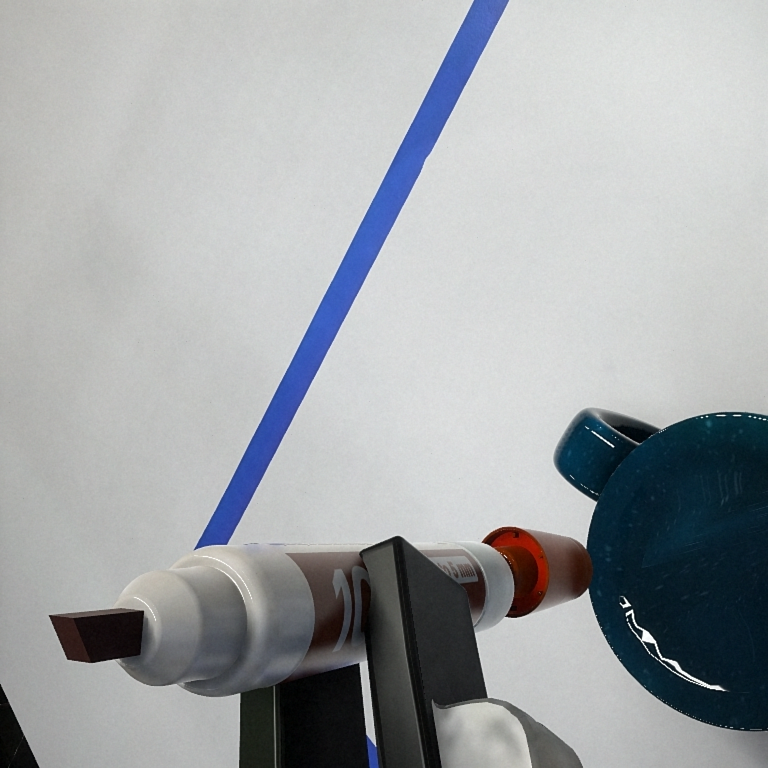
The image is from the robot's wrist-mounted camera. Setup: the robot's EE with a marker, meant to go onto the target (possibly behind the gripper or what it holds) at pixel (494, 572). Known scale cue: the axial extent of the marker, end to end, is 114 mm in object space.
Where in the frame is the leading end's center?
(472, 586)
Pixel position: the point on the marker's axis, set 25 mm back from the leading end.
(425, 592)
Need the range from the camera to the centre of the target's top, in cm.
19.3 cm
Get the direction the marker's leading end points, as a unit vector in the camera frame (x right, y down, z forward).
[0.42, 0.15, 0.89]
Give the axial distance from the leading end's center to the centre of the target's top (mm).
4.0
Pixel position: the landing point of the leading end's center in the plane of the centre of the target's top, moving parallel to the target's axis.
(483, 585)
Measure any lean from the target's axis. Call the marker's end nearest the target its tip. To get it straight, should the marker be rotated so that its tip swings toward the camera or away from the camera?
Toward the camera
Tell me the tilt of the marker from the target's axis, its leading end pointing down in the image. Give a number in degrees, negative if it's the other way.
-1
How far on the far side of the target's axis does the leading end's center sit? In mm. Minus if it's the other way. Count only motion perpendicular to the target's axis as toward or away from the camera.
3.1
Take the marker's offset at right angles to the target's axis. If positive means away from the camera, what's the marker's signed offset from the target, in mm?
+3.1 mm
